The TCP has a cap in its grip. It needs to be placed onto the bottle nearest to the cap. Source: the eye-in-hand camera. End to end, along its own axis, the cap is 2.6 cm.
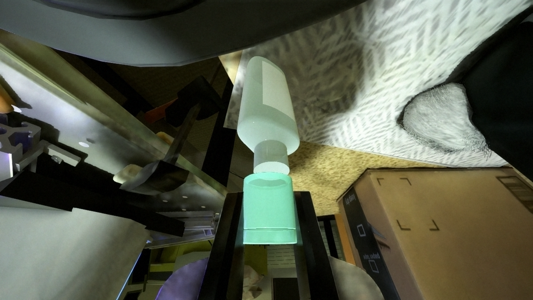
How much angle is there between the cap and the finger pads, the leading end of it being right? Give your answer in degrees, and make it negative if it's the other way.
0

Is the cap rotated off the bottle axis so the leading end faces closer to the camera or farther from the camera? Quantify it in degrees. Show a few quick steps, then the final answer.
Leading end at (267, 180)
20 mm back along its center line: (268, 227)
If it were straight, that would be at (269, 226)
The difference has a component of 2.0 px farther from the camera
At about 0.6 px/mm, that's 2.0 / 0.6 = 3.3 mm
Its back end leans asin(3.3 / 20) = 9° that way, so its leading end points closer to the camera
So: closer, 9 degrees

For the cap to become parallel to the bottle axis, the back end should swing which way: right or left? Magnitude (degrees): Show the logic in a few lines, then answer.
Leading end at (267, 180)
20 mm back along its center line: (268, 227)
If it were straight, that would be at (269, 226)
The difference has a component of 0.8 px left
At about 2.5 px/mm, that's 0.8 / 2.5 = 0.3 mm
Its back end leans asin(0.3 / 20) = 1° that way, so its leading end points right
So: right, 1 degree
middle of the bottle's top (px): (271, 171)
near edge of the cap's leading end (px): (267, 171)
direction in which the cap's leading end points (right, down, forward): [-0.01, -0.87, 0.49]
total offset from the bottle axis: 1.9 mm
